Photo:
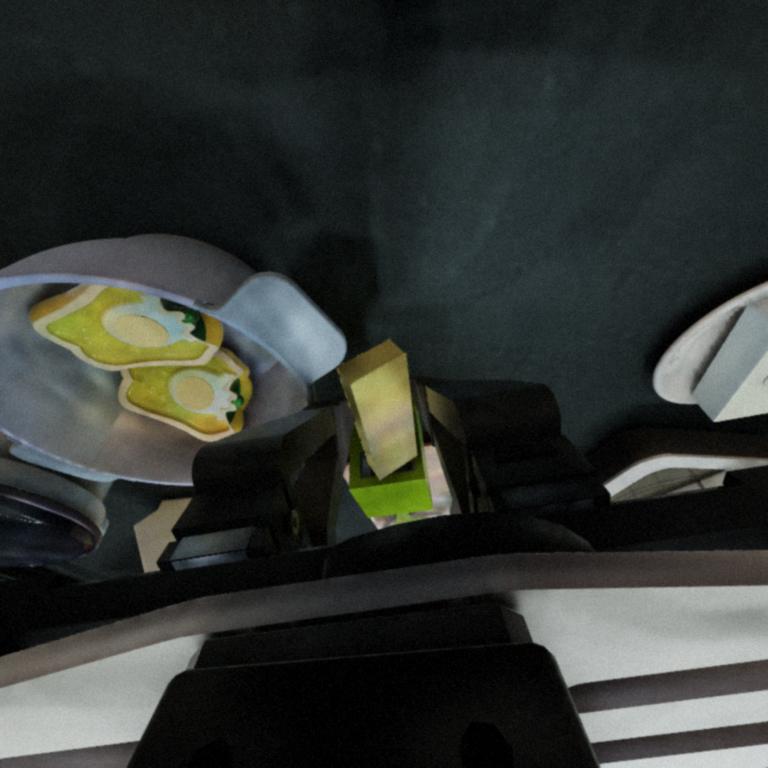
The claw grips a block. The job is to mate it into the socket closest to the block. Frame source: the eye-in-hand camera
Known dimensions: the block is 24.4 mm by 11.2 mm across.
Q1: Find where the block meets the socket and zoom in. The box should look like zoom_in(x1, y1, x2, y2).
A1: zoom_in(290, 340, 470, 520)
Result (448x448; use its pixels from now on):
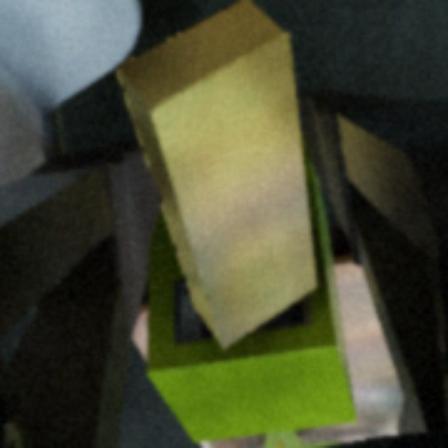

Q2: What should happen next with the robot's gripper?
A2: Swing the block's back end 5 degrees left, pivoting on its leading end. Roll it 30 degrees clockwise, as seen from its back end. Shift the block 3 mm left and 3 mm to the far side. Then push it straight in.

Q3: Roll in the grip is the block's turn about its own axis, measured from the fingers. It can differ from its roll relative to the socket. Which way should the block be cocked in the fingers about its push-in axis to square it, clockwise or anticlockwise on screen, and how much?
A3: clockwise, 28°

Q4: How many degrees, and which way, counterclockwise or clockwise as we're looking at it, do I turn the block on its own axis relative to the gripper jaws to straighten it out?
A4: 28 degrees clockwise

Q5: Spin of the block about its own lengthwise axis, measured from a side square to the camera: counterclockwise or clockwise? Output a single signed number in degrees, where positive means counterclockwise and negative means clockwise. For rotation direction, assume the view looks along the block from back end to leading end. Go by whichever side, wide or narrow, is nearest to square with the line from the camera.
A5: 23

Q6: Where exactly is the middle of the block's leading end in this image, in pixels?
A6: [257, 300]

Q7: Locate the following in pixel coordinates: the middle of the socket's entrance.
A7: [240, 302]

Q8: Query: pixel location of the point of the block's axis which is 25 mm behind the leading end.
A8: [243, 237]

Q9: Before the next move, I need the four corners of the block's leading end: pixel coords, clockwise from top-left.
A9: [195, 312], [288, 253], [318, 288], [223, 351]

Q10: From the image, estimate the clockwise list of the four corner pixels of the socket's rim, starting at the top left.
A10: [180, 283], [298, 265], [304, 322], [181, 340]

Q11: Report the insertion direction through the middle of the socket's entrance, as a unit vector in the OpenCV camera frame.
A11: [0.20, 0.63, 0.75]

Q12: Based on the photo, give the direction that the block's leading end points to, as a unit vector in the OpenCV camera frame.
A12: [0.13, 0.66, 0.74]

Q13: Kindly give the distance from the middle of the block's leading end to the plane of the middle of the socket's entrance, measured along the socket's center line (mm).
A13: 3

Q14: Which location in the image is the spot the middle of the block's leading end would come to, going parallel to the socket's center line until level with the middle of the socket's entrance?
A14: [259, 307]

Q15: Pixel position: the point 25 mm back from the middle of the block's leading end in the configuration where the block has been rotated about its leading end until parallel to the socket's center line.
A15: [233, 240]
